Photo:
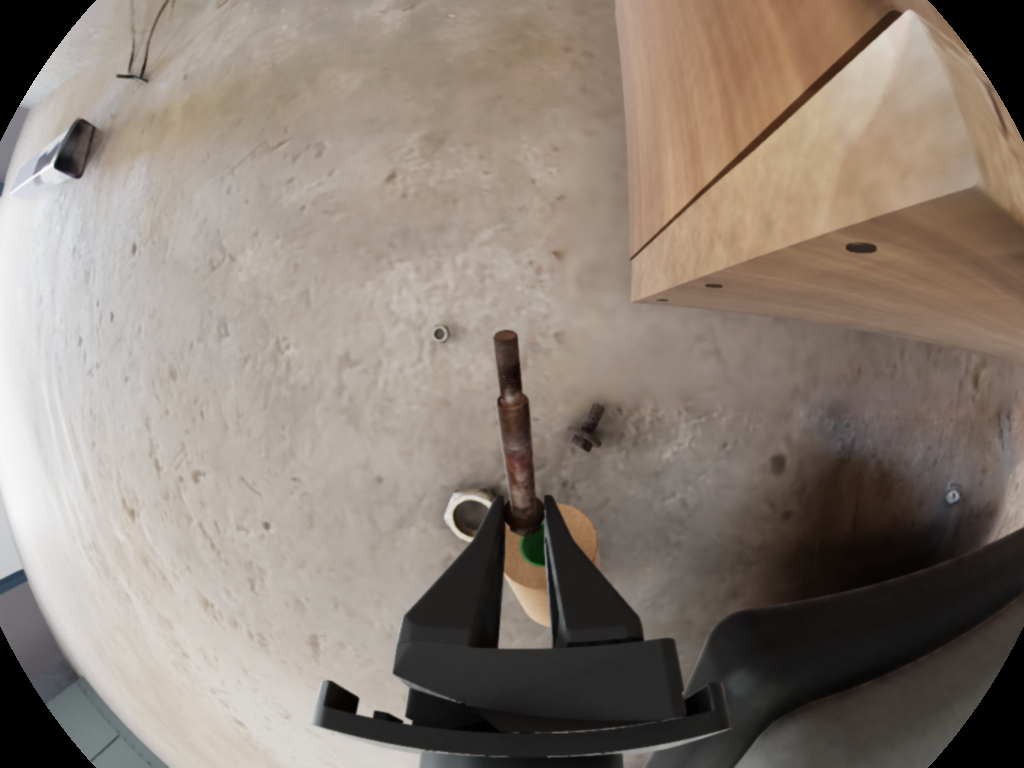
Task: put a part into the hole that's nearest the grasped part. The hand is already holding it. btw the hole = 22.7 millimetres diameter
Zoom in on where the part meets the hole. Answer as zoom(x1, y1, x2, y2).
zoom(450, 420, 630, 600)
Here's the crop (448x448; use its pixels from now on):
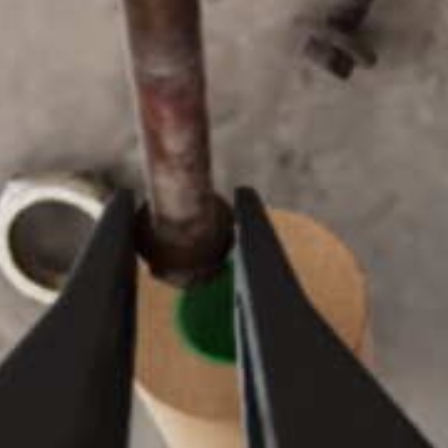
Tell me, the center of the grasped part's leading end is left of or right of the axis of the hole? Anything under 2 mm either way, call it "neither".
left
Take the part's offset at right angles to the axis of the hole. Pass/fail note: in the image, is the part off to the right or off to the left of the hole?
Off to the left
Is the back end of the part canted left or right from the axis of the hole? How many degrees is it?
right, 7 degrees
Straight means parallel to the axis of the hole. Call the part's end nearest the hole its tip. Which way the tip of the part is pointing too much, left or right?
It points too much to the left.
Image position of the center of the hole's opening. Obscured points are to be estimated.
(238, 307)
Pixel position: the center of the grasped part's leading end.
(188, 259)
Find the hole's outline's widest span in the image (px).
121 px
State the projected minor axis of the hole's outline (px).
101 px
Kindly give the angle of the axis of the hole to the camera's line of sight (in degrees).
30 degrees
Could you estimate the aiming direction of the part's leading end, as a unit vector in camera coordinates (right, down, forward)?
[0.08, 0.80, 0.59]
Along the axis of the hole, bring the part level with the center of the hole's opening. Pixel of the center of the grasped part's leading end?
(208, 315)
